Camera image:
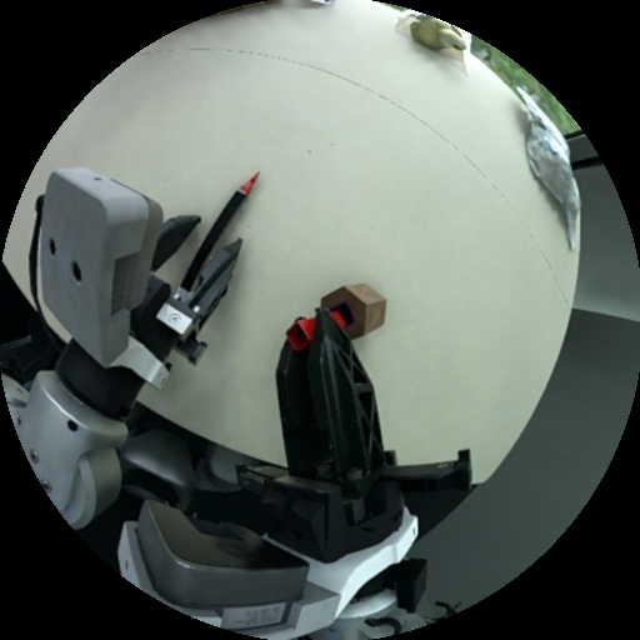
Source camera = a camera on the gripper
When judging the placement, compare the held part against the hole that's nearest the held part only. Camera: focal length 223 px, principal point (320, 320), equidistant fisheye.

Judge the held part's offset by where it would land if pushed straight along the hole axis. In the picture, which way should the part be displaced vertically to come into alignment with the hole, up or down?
Up
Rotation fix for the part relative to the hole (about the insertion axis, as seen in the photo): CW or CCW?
CW
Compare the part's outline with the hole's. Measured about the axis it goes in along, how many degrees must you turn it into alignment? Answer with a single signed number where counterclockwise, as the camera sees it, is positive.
-11 degrees
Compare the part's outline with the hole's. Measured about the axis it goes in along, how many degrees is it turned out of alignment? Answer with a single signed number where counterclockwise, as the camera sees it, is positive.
+11 degrees
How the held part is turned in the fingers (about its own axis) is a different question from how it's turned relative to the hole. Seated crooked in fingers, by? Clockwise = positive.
-12°
